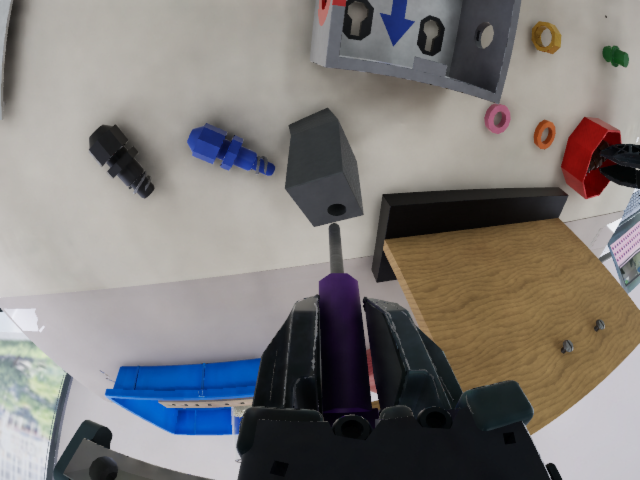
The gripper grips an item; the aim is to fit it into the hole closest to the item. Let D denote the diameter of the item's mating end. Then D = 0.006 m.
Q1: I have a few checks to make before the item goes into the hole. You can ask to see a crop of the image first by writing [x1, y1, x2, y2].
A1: [280, 190, 380, 290]
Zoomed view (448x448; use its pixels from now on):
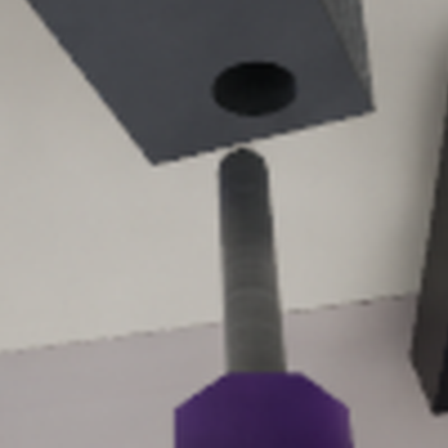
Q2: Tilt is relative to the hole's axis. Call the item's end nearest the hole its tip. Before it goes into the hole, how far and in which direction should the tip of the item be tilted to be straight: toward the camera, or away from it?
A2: 18° toward the camera
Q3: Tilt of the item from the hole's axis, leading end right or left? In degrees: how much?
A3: 1 deg left
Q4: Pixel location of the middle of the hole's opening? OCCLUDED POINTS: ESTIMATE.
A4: (255, 89)
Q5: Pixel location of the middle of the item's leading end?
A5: (241, 158)
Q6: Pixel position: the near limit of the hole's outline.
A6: (254, 61)
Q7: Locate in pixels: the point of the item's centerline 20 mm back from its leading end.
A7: (249, 271)
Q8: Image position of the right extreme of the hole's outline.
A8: (299, 87)
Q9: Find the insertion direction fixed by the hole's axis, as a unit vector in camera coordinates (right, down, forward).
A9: [0.00, -0.84, 0.54]
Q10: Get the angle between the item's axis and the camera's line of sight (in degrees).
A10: 37
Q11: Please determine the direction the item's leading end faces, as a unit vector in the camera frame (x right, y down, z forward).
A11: [0.00, -0.64, 0.77]
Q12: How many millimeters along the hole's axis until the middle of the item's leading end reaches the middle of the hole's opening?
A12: 10 mm
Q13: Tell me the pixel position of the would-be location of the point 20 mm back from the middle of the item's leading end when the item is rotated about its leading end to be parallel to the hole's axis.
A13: (246, 307)
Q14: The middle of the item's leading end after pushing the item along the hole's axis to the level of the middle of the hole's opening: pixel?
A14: (239, 90)
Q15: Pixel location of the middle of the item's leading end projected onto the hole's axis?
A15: (258, 157)
